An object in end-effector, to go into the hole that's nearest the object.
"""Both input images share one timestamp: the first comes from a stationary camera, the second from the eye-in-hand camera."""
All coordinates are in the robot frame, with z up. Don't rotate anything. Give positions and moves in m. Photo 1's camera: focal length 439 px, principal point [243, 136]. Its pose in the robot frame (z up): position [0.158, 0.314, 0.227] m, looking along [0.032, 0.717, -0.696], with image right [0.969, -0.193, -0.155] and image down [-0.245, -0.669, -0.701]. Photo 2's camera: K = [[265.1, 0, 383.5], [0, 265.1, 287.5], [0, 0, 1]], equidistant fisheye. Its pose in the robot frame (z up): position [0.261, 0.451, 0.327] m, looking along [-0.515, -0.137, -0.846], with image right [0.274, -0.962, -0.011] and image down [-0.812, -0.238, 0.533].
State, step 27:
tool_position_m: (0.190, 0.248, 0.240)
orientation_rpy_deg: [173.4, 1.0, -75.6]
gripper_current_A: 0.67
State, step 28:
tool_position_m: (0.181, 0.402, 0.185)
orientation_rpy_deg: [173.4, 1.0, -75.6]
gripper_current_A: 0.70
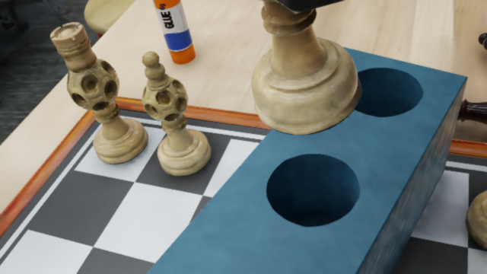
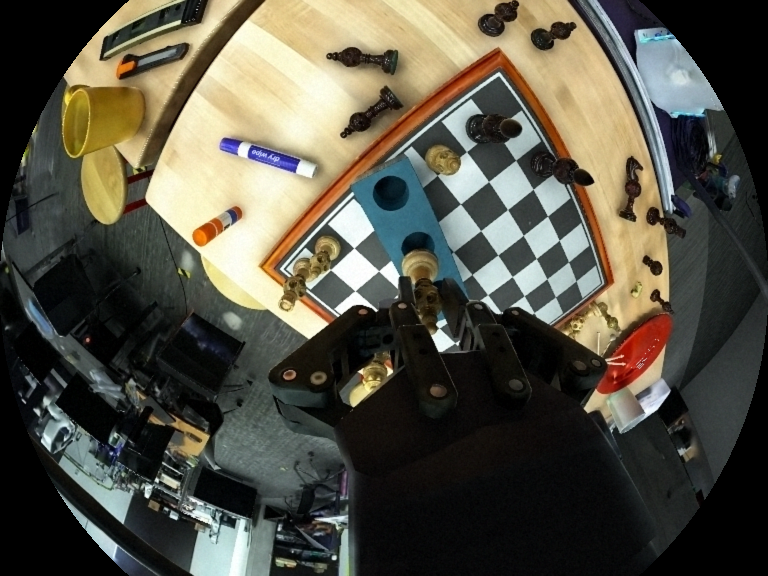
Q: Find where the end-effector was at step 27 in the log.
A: (0.190, 0.248, 0.240)
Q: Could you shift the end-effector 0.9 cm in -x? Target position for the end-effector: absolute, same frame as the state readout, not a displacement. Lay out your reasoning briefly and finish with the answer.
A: Now at (0.181, 0.402, 0.185)
Move by (-0.009, 0.000, 0.000)
x: 0.181 - 0.009 = 0.172
y: 0.402 + 0.000 = 0.402
z: 0.185 + 0.000 = 0.185
Final answer: (0.172, 0.402, 0.185)
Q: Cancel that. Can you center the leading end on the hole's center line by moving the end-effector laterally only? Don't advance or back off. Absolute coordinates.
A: (0.180, 0.399, 0.185)
